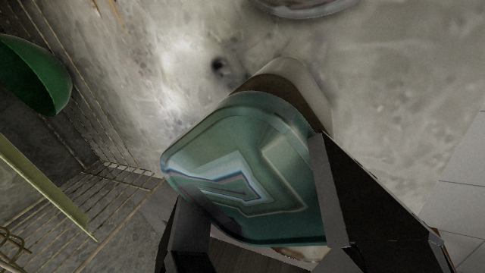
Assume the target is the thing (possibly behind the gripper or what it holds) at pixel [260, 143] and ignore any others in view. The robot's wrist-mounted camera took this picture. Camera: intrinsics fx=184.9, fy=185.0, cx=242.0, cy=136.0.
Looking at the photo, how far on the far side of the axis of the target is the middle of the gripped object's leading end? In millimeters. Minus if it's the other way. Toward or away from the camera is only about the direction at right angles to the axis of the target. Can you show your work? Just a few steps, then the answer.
Leading end at x=251, y=179, target at x=260, y=143
Gap along the axis ≈ 39.3 mm
Pushed straight on, it lands at x=267, y=142
Its miss has a component of 4.5 px toward the camera
Scale that way ≈ 0.97 px/mm
Offset = 4.5 / 0.97 = 4.6 mm
=> -4.6
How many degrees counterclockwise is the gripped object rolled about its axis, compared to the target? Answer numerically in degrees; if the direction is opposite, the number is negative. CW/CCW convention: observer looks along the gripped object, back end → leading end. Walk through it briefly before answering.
Across its leading end, its midline runs from x=196, y=121 to x=295, y=227
Matched to the target, that would run from x=197, y=120 to x=294, y=227
So it's rolled about 1° counterclockwise
=> 1
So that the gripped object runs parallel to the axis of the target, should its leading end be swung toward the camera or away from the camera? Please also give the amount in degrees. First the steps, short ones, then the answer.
If it were straight, the gripped object would be seen about 52° from end-on
It's seen about 52° from end-on
Its back end leans 52 - 52 = 0°
=> 0°
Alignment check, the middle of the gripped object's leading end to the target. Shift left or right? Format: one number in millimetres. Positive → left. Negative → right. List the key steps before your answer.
Leading end at x=251, y=179, target at x=260, y=143
Gap along the axis ≈ 39.3 mm
Pushed straight on, it lands at x=267, y=142
Its miss has a component of 6.1 px right
Scale that way ≈ 1.29 px/mm
Offset = 6.1 / 1.29 = 4.7 mm
=> 4.7
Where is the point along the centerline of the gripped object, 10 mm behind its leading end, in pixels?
x=245, y=192
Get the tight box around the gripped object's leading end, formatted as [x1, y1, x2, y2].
[172, 90, 358, 230]
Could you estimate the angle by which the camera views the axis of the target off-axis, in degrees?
41°
